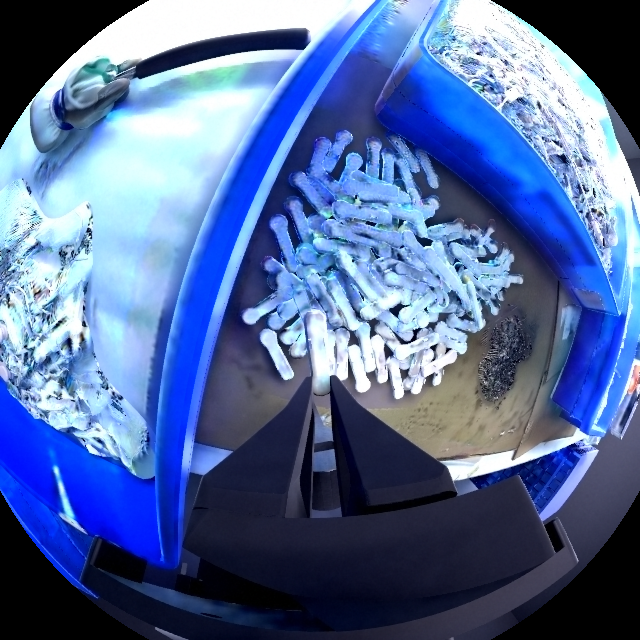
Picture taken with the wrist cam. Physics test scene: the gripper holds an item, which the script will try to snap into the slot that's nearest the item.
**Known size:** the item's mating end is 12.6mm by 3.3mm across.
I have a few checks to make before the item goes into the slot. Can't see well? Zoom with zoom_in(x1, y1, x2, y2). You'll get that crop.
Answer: zoom_in(230, 290, 470, 530)
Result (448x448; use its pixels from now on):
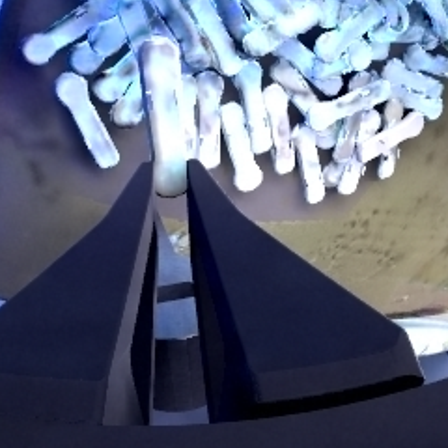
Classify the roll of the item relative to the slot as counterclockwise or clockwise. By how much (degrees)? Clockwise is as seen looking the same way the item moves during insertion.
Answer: clockwise, 2°
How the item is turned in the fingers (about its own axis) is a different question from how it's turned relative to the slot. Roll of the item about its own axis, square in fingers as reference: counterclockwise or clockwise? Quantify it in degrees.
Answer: counterclockwise, 8°
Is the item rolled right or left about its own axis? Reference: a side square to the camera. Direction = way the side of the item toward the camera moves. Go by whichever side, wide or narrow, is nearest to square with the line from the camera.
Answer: right
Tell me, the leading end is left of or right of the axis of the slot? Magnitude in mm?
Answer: right, 4.1 mm
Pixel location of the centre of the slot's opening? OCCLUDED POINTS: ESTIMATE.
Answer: (167, 293)
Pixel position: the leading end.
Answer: (172, 197)
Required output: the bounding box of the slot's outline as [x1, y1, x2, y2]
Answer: [138, 281, 197, 305]
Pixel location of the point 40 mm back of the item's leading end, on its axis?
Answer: (156, 43)
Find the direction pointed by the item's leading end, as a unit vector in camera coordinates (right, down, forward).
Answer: [0.10, 0.98, 0.20]
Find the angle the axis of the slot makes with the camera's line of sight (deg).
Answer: 49°
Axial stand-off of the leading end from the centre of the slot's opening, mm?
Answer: 32.1 mm
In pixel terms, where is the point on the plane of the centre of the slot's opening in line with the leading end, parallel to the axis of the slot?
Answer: (182, 290)
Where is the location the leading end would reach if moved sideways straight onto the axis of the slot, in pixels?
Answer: (156, 199)
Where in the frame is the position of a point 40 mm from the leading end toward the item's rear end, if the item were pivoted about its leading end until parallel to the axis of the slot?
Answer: (158, 43)
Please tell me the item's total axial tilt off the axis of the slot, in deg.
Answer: 1°
